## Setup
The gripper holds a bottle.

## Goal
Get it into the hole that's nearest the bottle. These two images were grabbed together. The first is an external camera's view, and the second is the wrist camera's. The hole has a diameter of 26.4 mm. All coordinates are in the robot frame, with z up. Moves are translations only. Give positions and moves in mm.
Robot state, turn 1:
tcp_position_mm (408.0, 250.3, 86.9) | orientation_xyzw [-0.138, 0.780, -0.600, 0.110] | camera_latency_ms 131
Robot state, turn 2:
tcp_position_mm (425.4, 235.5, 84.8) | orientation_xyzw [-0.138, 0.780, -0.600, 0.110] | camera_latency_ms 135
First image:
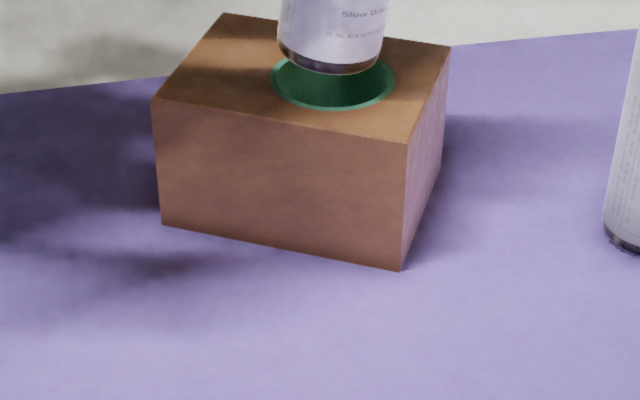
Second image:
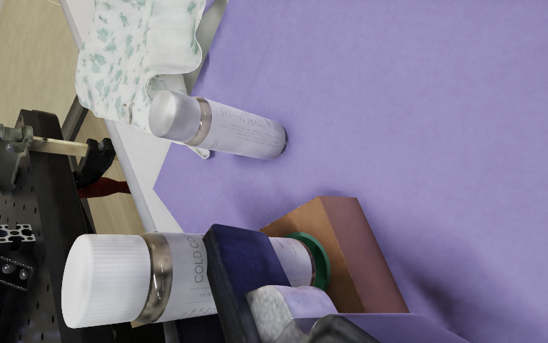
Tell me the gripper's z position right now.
84.8
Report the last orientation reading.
[-0.138, 0.780, -0.600, 0.110]
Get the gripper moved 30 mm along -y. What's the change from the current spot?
(0.0, -30.0, 0.0)
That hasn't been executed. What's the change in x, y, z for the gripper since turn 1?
(17.4, -14.8, -2.1)
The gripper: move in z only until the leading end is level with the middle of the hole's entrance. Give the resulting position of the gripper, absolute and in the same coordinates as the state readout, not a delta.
(425.4, 235.5, 76.4)
